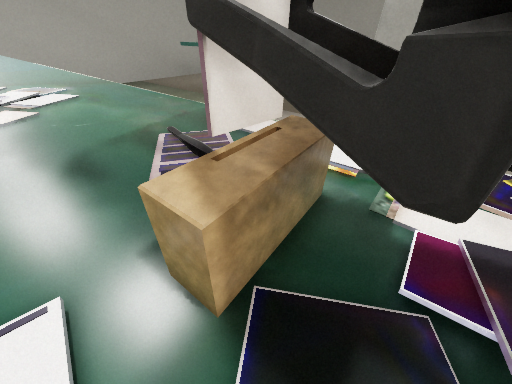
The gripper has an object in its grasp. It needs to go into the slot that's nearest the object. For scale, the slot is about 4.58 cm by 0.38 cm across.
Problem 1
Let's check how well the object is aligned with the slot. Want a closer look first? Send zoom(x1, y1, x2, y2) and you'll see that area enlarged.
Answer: zoom(140, 0, 420, 280)
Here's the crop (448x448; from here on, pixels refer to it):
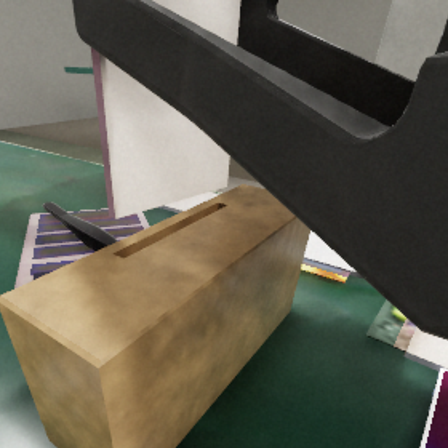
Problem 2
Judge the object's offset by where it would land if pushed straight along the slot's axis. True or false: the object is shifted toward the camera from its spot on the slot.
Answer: False
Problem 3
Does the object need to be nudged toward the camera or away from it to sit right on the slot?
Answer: Toward it
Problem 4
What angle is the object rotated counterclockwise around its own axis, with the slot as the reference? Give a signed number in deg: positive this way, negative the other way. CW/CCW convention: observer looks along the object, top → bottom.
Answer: -6
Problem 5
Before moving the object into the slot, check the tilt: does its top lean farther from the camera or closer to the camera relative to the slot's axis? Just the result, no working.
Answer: Farther
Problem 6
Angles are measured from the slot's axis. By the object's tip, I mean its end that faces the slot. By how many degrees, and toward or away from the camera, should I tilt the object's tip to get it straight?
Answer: 3 degrees, away from the camera.
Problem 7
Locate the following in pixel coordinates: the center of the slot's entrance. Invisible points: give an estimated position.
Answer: (179,225)
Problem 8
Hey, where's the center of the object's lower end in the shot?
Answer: (176,200)
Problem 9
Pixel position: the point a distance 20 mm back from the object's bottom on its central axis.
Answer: (176,118)
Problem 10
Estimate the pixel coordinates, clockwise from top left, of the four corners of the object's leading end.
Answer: (108,216), (220,186), (227,187), (115,219)
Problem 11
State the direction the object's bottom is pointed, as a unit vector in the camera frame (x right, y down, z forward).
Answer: [-0.02, 0.84, 0.54]
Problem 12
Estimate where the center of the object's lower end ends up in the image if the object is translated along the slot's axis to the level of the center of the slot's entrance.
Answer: (176,216)
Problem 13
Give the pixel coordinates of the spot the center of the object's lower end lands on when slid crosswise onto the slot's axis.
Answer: (179,208)
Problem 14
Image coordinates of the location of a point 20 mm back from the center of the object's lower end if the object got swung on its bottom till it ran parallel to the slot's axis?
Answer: (176,119)
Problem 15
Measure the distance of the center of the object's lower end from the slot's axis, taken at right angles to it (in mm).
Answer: 6.7
